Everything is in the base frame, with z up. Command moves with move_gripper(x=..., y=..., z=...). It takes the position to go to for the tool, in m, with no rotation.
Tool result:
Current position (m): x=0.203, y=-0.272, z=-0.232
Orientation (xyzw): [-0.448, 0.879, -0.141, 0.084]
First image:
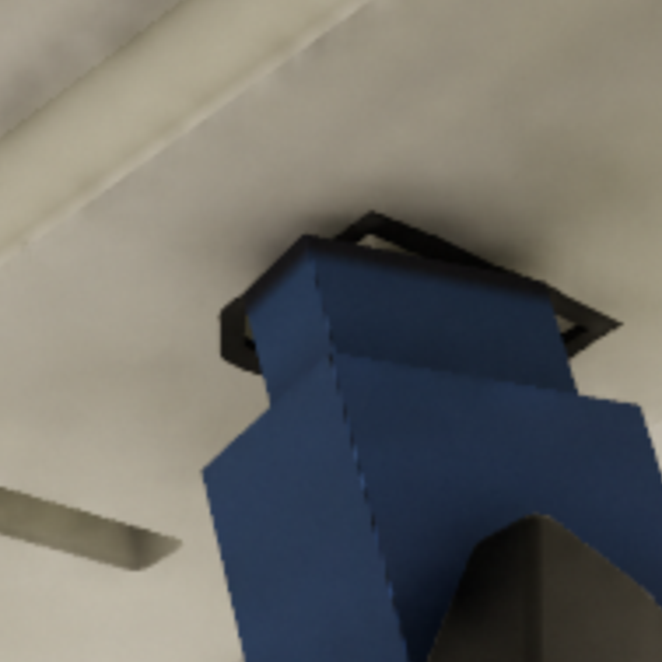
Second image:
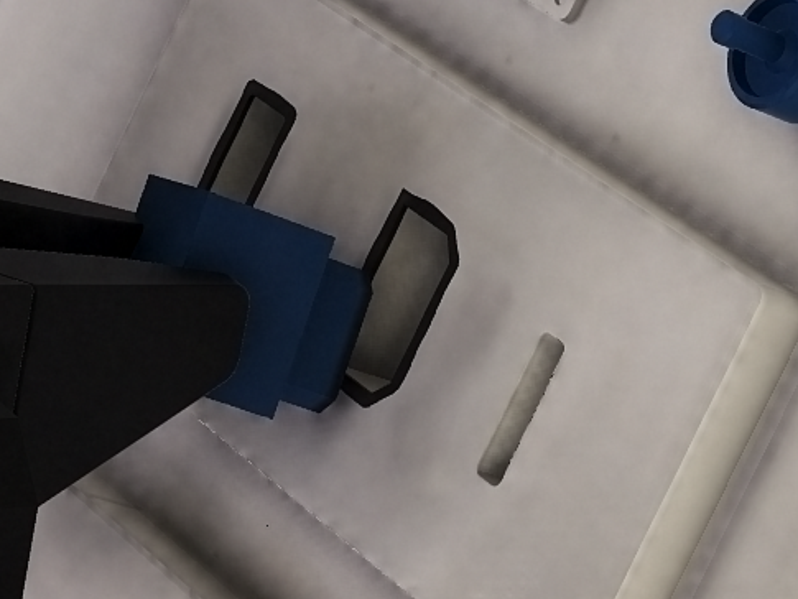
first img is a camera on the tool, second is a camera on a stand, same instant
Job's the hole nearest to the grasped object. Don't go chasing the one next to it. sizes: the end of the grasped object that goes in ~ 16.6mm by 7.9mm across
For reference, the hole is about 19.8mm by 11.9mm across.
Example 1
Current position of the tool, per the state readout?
x=0.203, y=-0.272, z=-0.232

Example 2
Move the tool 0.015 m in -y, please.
move_gripper(x=0.203, y=-0.287, z=-0.232)

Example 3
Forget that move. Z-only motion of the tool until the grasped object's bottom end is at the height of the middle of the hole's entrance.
move_gripper(x=0.203, y=-0.272, z=-0.234)
